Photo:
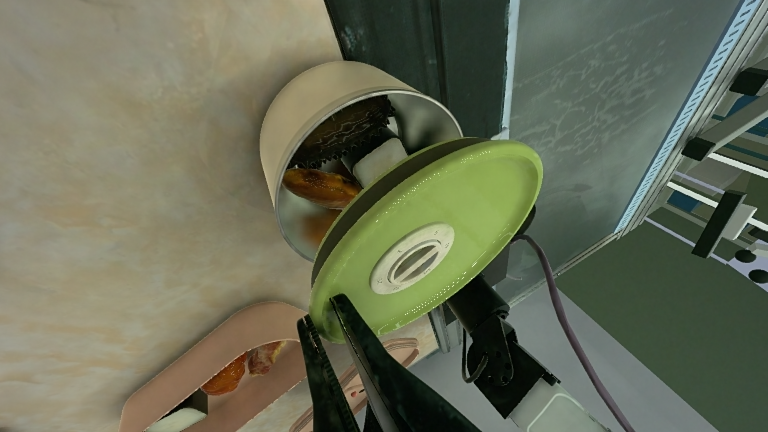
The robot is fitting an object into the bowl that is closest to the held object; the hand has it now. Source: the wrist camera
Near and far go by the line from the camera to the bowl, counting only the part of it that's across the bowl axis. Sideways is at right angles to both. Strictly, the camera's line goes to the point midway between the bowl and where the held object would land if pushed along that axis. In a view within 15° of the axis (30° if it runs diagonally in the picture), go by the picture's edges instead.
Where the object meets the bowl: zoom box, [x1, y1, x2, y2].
[170, 20, 580, 430]
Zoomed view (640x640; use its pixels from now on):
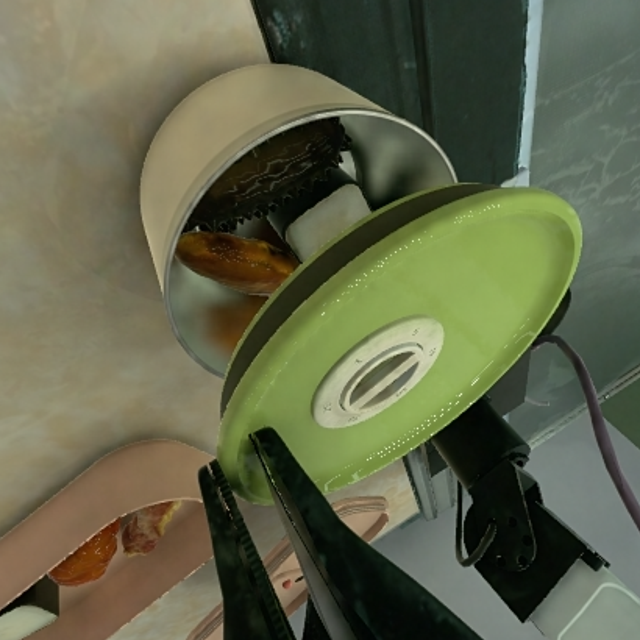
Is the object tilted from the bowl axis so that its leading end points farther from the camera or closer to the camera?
closer
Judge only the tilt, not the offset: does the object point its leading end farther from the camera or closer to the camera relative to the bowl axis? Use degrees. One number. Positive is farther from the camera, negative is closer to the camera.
-9
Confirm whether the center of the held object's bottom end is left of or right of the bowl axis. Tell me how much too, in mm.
1.3 mm right
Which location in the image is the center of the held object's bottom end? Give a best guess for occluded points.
[388, 340]
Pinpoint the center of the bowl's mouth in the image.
[329, 274]
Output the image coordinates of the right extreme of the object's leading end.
[524, 229]
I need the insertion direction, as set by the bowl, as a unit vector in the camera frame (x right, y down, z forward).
[-0.44, -0.59, 0.68]
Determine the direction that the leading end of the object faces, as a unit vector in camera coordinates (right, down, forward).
[-0.51, -0.65, 0.56]
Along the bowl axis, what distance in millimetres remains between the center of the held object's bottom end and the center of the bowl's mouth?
38.5 mm
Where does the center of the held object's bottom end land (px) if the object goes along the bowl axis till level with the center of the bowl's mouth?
[332, 273]
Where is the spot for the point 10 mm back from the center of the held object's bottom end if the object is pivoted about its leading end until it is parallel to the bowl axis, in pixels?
[406, 362]
